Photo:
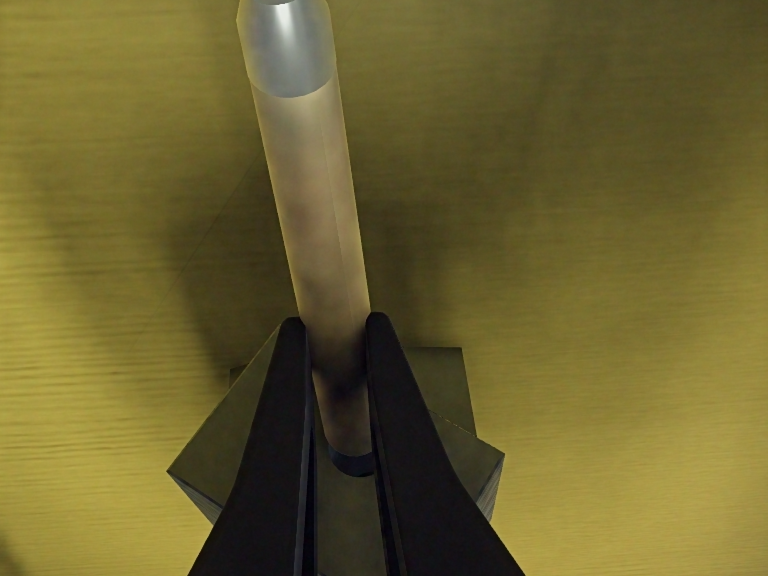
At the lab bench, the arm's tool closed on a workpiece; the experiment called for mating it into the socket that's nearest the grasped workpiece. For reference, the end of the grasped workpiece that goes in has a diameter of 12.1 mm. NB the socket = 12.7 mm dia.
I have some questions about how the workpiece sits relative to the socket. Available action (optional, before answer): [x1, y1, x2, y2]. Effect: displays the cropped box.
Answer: [260, 350, 430, 520]
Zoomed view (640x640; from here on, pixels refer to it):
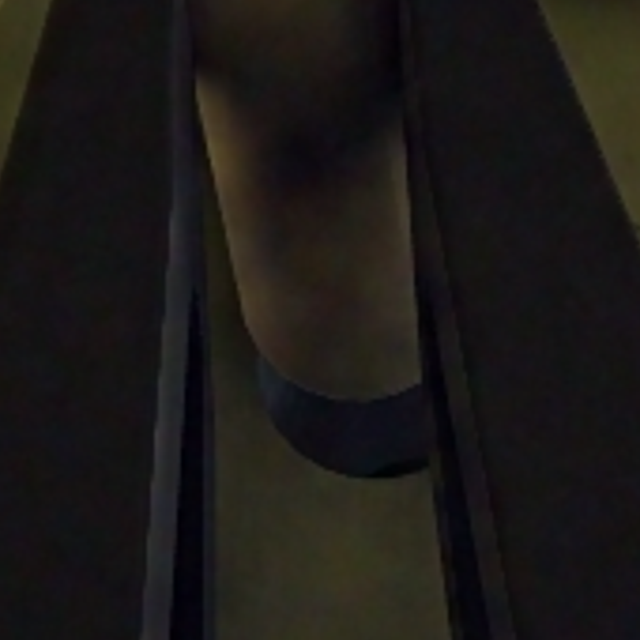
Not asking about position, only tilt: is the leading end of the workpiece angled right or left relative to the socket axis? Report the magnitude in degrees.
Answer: 1° left
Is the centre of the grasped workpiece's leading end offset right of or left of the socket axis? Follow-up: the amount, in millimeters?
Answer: 0.3 mm left
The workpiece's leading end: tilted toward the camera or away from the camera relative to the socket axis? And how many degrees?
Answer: 1° toward
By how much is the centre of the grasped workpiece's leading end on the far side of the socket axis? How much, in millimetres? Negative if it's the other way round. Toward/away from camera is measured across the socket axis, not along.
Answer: 2.5
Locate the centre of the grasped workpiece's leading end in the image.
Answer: (360, 302)
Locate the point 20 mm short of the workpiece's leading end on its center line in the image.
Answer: (334, 146)
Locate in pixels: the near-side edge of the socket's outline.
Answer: (404, 476)
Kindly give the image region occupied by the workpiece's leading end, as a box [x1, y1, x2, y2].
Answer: [248, 198, 472, 410]
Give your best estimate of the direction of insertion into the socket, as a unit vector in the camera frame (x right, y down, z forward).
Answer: [0.05, 0.49, 0.87]
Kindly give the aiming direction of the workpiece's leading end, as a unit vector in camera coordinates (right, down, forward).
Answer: [0.03, 0.51, 0.86]
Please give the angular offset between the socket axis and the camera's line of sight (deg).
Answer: 20
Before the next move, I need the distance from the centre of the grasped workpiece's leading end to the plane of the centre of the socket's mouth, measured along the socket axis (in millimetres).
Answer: 2.3
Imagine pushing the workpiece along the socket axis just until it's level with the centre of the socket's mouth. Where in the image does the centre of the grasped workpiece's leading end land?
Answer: (364, 317)
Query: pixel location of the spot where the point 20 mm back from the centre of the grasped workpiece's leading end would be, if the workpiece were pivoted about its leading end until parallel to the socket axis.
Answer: (326, 153)
